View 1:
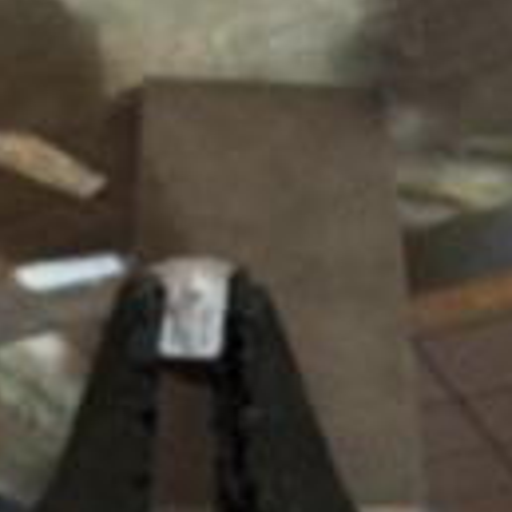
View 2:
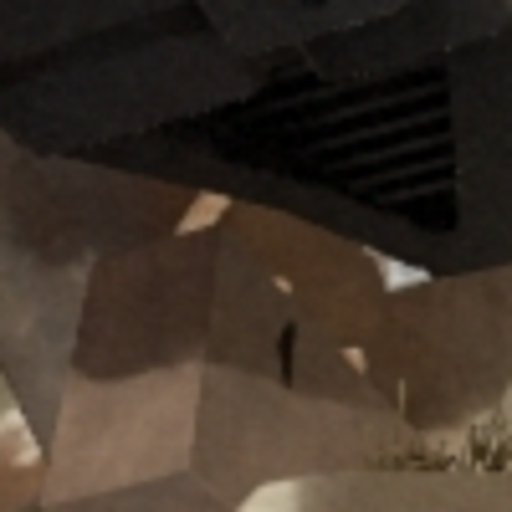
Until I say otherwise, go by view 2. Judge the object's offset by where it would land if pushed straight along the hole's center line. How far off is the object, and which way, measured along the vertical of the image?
8.3 mm toward the top

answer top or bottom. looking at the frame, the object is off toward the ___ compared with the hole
top

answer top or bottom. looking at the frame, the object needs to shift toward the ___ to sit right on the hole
bottom

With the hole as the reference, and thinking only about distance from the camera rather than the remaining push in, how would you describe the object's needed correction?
Further from the camera

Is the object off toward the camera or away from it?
toward

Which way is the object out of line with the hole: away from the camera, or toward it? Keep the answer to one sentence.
It is out of line toward the camera.
